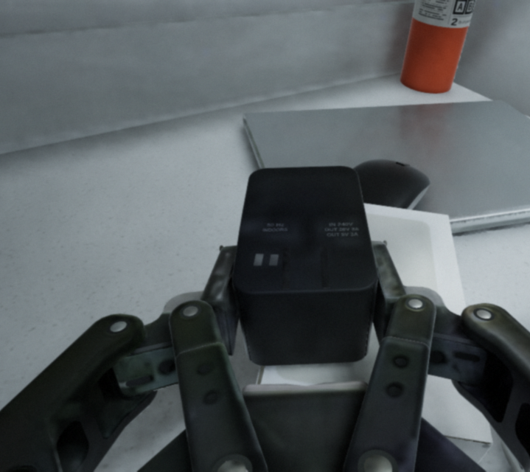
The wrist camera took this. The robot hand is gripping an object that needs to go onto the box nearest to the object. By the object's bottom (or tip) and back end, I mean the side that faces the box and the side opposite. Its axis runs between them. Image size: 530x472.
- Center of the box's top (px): (373, 286)
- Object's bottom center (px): (307, 289)
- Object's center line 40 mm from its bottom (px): (304, 217)
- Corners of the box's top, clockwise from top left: (302, 194), (449, 213), (494, 445), (246, 409)
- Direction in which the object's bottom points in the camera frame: [0.00, 0.76, 0.65]
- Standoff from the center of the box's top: 3 mm
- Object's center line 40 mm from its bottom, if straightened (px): (313, 218)
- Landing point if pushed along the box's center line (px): (306, 294)

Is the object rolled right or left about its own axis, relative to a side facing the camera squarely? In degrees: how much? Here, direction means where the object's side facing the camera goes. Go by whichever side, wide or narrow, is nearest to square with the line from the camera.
Left, 0.9 deg

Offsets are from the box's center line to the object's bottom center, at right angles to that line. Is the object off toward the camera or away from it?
toward

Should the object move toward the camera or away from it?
away

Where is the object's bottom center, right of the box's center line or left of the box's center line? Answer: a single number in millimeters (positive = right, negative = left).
-29

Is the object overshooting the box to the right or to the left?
left

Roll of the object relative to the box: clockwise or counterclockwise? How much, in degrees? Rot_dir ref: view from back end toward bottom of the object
Counterclockwise, 8.8 deg

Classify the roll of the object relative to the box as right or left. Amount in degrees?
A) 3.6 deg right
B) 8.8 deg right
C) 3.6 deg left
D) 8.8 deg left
B

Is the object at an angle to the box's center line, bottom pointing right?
Yes

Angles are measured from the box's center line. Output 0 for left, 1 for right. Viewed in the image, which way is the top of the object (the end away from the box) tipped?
0
